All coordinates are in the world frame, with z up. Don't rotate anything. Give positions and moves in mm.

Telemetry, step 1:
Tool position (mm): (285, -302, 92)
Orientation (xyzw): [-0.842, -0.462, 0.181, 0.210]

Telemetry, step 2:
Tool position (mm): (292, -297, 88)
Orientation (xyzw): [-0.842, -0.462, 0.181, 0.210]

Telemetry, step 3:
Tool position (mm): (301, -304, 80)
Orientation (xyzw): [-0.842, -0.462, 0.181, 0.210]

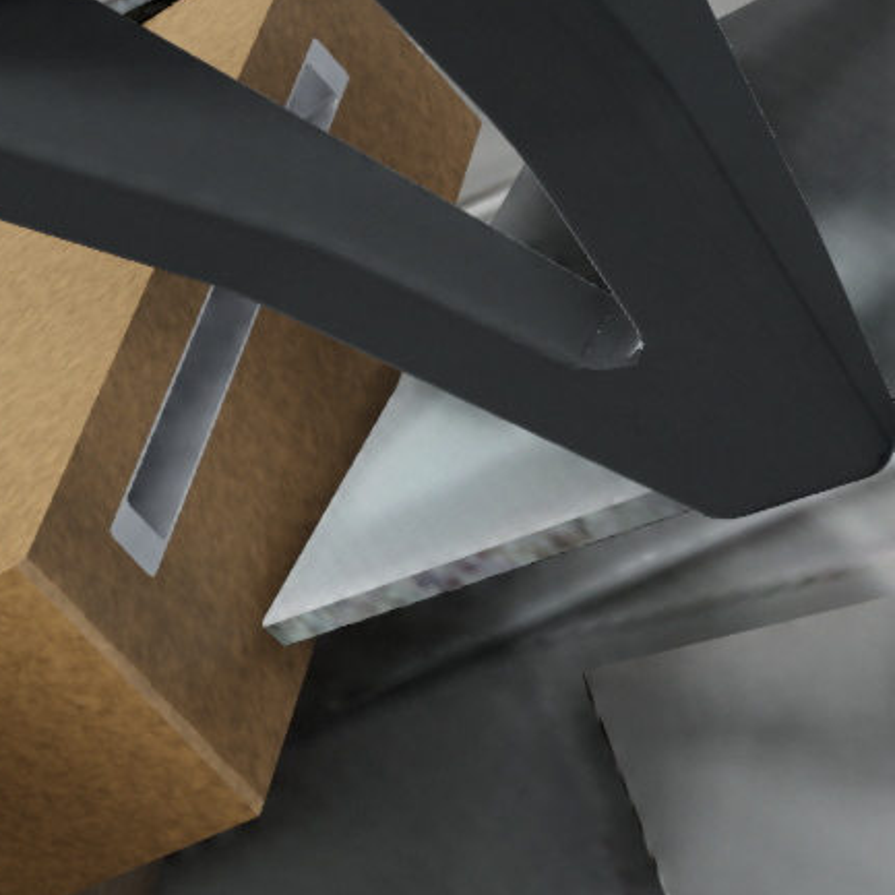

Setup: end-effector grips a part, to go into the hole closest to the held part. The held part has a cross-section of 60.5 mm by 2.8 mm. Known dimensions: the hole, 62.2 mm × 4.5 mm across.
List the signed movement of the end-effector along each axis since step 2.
(9, -7, -8)
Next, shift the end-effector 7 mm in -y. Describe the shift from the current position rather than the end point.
(0, -7, 0)
